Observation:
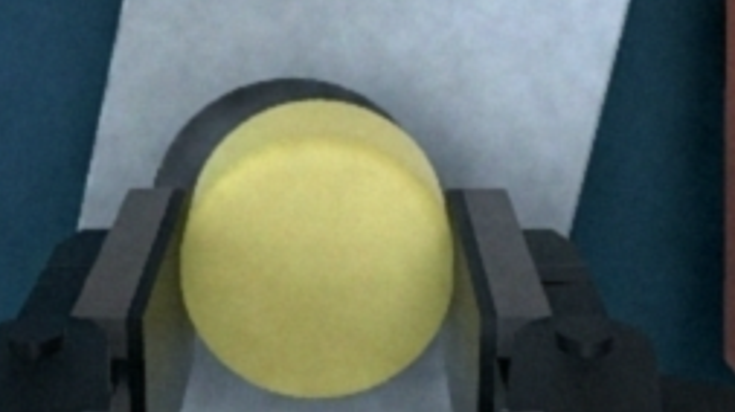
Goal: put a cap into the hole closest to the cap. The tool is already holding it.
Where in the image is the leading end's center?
(318, 222)
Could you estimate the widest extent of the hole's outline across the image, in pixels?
284 px
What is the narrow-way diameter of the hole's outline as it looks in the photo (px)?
273 px
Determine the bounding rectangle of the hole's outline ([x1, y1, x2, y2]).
[150, 78, 433, 351]
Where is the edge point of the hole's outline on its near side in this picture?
(289, 77)
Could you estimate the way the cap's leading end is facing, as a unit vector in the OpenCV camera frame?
[-0.03, -0.21, 0.98]
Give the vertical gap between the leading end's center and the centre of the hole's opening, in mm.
6 mm
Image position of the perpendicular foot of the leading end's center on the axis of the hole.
(292, 229)
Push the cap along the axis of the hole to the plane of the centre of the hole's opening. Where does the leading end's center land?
(317, 210)
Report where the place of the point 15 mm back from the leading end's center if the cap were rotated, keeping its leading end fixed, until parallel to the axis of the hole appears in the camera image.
(320, 259)
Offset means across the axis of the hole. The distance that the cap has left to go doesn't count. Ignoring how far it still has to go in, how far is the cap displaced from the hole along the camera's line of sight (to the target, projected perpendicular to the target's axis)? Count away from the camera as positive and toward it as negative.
-1 mm
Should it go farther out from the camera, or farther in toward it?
Farther out from the camera, 1 mm.
